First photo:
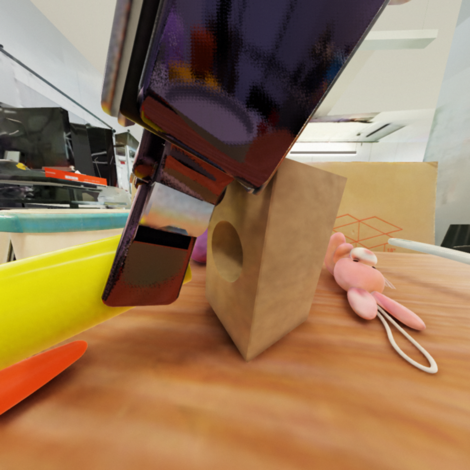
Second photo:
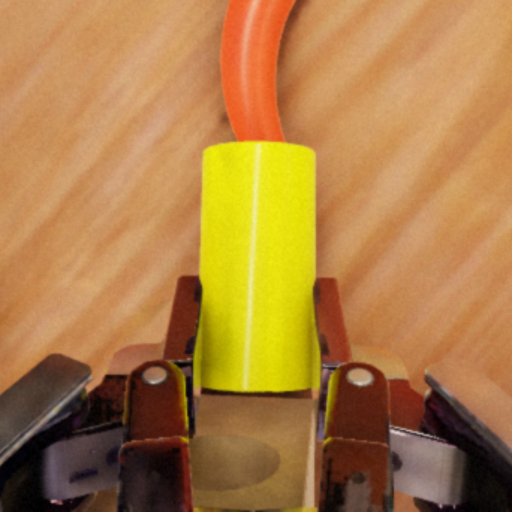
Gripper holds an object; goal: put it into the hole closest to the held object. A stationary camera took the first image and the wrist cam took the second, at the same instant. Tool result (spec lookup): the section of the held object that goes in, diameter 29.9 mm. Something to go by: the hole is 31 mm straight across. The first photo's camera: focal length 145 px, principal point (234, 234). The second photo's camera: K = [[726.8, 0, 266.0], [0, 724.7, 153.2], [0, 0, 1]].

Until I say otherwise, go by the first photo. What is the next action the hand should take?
Swing the object's back end 12° up in the image and 5° closer to the camera, pivoting on its leading end. Move the object 3.2 mm down in the image and 8.7 mm closer to the camera. Then push it straight in.
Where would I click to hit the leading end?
(180, 251)
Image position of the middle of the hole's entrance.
(224, 251)
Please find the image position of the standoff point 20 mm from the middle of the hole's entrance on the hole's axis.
(184, 257)
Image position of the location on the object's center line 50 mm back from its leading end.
(21, 307)
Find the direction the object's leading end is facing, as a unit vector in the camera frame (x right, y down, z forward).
[0.82, -0.30, 0.49]
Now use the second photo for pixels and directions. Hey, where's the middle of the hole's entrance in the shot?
(219, 460)
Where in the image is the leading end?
(256, 384)
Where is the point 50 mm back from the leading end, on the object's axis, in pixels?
(258, 186)
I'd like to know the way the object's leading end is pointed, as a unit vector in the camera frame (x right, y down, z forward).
[-0.01, 0.98, -0.19]
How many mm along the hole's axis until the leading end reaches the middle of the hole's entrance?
19.5 mm
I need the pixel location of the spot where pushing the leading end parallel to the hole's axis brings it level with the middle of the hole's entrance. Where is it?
(255, 460)
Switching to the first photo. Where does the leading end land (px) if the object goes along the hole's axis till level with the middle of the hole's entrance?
(216, 246)
